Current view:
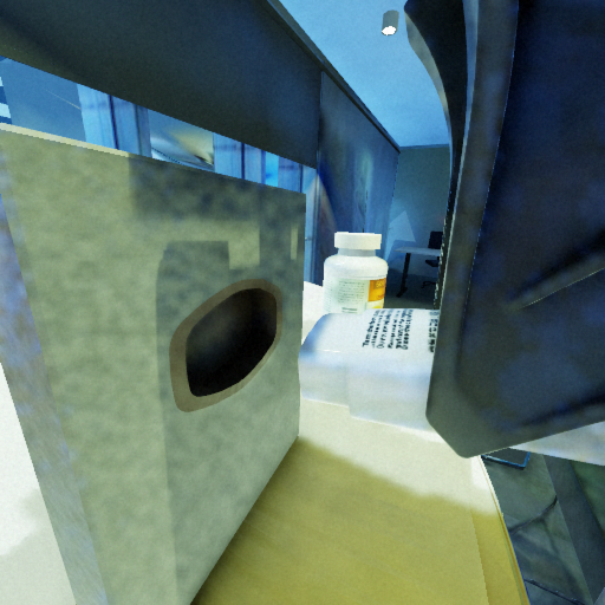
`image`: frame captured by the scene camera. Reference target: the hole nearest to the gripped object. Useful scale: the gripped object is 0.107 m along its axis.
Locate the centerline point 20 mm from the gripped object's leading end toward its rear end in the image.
[380, 357]

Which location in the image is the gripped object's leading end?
[322, 351]

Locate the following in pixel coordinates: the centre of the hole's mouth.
[241, 337]

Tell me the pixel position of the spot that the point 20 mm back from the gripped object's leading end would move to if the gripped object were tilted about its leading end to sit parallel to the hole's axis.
[380, 364]

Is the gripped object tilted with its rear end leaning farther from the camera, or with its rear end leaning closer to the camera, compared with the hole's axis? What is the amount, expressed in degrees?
3.6° closer

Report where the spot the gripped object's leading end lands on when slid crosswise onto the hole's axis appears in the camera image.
[296, 349]

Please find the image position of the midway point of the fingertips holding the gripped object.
[440, 388]

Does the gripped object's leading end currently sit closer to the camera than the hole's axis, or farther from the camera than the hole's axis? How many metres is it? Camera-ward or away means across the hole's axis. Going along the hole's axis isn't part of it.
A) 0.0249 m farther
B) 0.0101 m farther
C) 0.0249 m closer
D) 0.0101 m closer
A

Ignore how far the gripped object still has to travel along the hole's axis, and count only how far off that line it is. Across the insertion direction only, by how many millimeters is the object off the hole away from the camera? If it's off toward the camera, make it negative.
+24.9 mm

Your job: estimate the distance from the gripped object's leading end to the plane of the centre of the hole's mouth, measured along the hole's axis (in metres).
0.0179

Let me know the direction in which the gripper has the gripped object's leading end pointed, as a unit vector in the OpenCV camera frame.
[-0.91, -0.01, 0.42]

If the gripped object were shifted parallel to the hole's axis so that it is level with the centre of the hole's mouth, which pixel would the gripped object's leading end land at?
[278, 341]

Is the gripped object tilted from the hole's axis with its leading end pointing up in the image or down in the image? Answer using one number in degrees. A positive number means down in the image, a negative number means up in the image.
6.8
